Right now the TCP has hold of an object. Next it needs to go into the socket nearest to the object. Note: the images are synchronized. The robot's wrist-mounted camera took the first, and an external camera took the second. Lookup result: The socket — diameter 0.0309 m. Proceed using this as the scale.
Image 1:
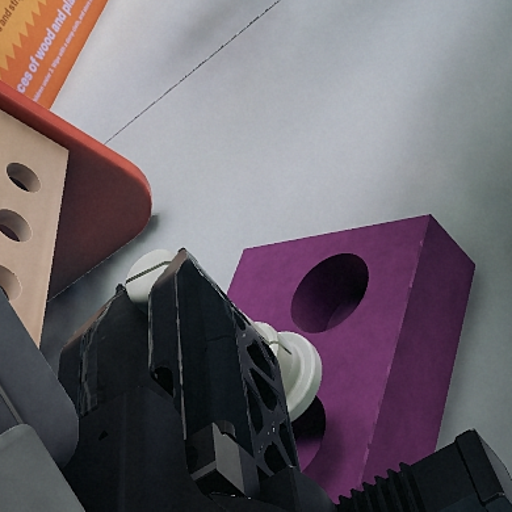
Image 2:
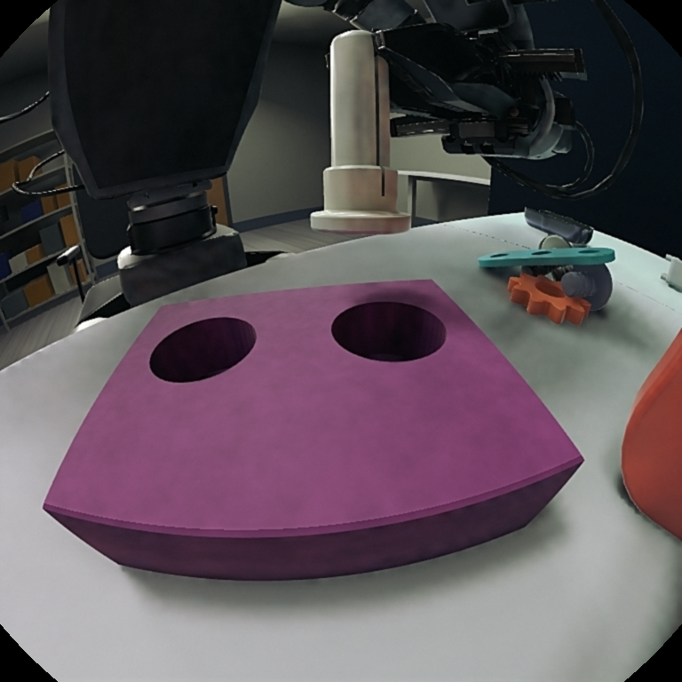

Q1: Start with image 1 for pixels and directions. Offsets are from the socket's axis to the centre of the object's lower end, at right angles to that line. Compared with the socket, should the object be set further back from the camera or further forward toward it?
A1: Further back

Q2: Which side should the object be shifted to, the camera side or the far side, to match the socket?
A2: The far side, 12 mm.

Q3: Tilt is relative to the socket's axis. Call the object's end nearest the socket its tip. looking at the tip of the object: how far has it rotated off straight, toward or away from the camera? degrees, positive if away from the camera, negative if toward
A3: +6°

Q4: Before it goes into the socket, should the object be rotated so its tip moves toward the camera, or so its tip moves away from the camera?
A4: It should be rotated so its tip moves toward the camera.
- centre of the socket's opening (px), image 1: [283, 435]
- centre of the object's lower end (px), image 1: [281, 384]
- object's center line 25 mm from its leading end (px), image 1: [228, 341]
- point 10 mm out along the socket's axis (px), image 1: [262, 420]
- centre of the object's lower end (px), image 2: [360, 231]
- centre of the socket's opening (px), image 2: [389, 326]
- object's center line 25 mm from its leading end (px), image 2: [360, 143]
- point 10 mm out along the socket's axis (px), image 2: [391, 292]
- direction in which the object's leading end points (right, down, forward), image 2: [0.01, 0.89, 0.46]
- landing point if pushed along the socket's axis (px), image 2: [361, 302]
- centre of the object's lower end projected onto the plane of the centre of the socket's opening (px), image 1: [328, 422]
